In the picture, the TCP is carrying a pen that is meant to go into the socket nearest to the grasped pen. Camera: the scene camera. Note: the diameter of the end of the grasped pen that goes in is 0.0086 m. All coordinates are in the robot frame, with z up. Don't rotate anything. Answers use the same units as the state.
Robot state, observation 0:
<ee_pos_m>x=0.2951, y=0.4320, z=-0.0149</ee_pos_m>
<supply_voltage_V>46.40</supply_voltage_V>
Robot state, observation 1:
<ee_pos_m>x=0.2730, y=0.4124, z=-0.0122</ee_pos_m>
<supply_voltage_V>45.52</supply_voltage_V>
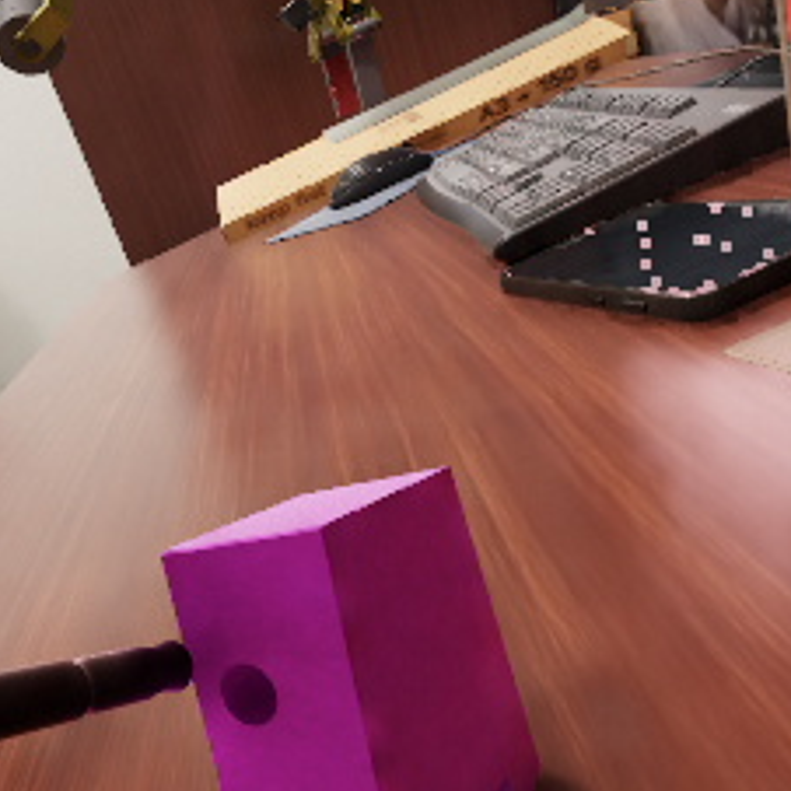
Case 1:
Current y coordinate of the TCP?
0.4124 m

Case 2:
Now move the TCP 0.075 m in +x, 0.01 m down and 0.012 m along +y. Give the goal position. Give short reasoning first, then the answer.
Now at x=0.2730, y=0.4124, z=-0.0122
Move by x=0.0750, y=0.0120, z=-0.0100
x: 0.2730 + 0.0750 = 0.3480
y: 0.4124 + 0.0120 = 0.4244
z: -0.0122 - 0.0100 = -0.0222
Answer: x=0.3480, y=0.4244, z=-0.0222

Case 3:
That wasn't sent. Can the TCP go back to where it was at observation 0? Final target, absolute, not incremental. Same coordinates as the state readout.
x=0.2951, y=0.4320, z=-0.0149
